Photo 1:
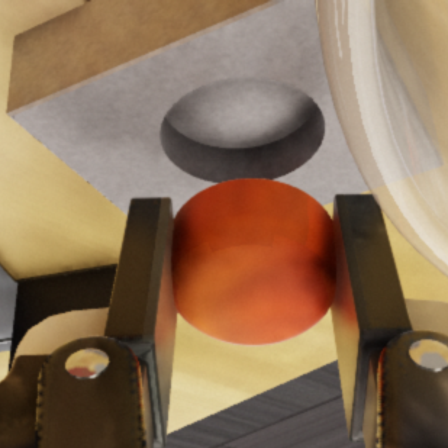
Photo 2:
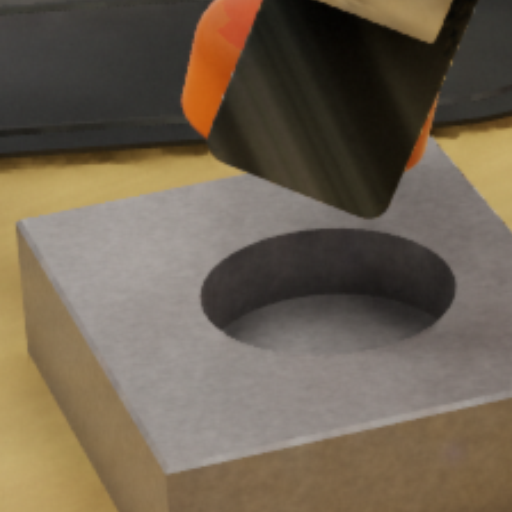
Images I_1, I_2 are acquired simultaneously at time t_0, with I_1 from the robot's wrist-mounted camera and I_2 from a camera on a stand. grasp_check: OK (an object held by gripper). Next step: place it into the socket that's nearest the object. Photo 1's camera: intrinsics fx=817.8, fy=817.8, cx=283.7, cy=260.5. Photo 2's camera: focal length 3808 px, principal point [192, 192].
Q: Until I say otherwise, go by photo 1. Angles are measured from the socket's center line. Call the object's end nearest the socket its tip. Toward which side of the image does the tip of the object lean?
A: Right
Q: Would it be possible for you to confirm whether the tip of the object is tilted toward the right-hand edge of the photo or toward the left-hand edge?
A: It is tilted toward the right-hand edge.
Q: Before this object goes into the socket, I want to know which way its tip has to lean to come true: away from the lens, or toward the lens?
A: Toward the lens
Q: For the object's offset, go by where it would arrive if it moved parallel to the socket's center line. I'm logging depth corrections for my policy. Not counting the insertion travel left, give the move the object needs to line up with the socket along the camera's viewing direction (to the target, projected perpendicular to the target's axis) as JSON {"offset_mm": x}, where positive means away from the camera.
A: {"offset_mm": -2}
